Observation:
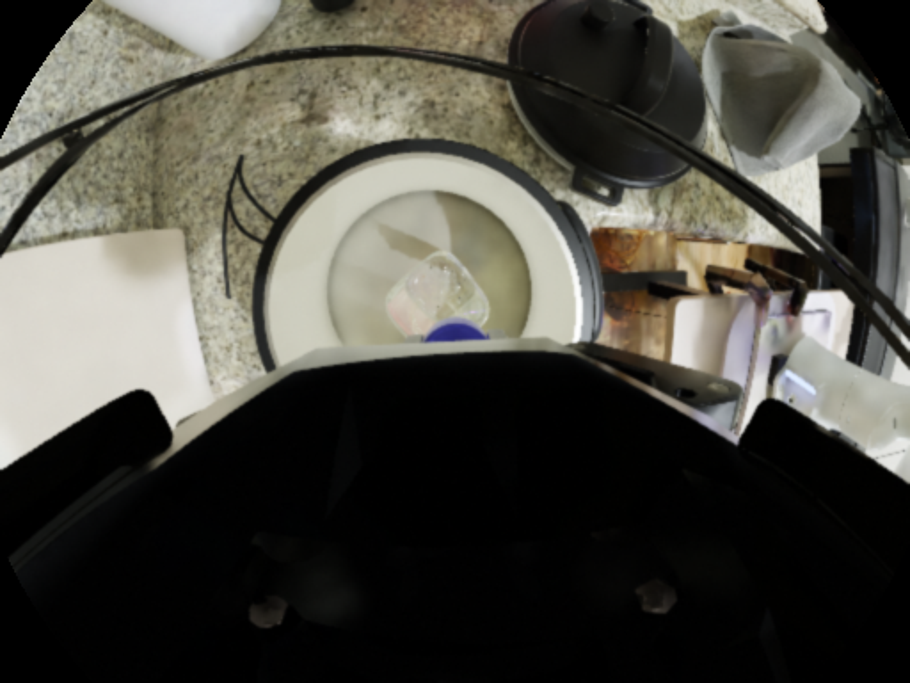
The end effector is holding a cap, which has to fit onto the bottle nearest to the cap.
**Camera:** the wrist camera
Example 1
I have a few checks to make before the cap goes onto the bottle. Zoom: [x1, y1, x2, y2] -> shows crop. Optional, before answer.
[360, 240, 540, 420]
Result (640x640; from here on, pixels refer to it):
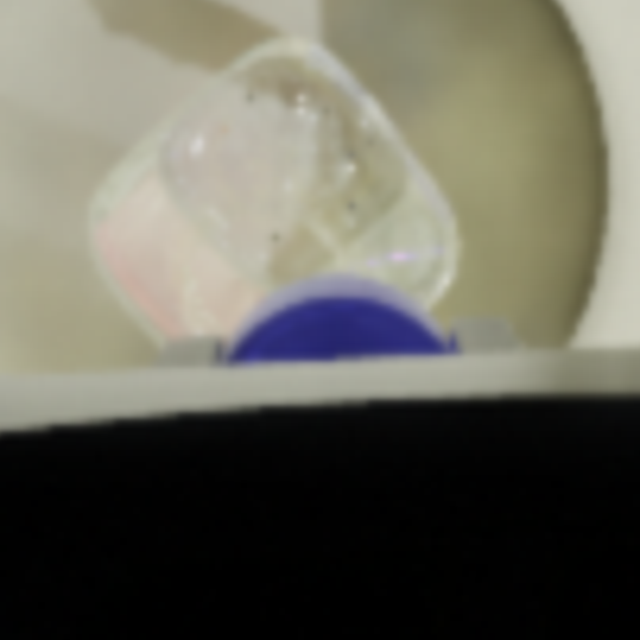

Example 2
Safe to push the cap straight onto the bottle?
No. Tilt the cap's tail end 4.9° toward the bottom of the picture, pivoting on its leading end. Move the cap 11 mm left and 5 mm toward the top of the picture. Then push it straight on.
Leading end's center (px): (338, 393)
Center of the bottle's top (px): (263, 296)
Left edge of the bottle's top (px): (181, 297)
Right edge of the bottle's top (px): (346, 296)
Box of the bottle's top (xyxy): [181, 215, 345, 374]
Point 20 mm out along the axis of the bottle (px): (258, 330)
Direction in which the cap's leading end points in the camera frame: [-0.01, -0.20, 0.98]
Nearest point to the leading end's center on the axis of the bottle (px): (254, 359)
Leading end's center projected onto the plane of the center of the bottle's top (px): (332, 324)
